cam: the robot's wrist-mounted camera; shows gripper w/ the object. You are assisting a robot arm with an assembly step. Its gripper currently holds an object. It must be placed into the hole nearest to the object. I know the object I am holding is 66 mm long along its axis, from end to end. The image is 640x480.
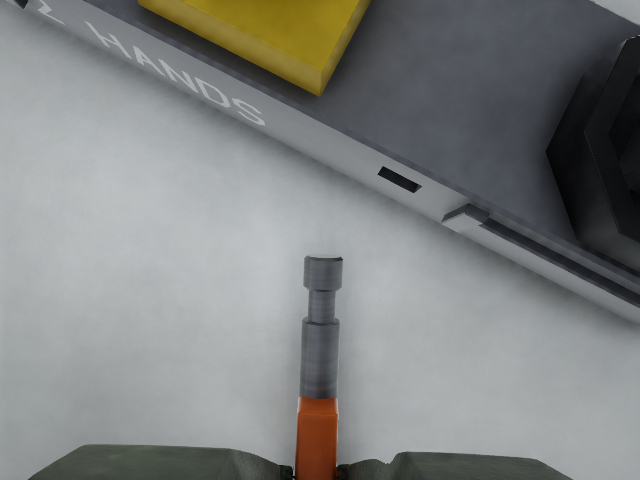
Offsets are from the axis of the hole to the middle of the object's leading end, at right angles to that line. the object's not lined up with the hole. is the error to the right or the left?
to the left

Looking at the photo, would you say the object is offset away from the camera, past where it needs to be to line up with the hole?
No

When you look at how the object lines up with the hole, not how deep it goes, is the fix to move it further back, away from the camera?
Yes

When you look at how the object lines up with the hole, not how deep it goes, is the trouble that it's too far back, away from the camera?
No

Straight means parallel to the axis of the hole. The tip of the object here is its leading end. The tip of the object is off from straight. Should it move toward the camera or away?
away

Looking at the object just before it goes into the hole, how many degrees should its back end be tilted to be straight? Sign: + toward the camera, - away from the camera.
+11°

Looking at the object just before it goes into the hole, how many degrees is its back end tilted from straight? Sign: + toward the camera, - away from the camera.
-11°

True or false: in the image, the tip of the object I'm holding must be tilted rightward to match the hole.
True

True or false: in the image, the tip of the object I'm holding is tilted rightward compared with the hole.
False
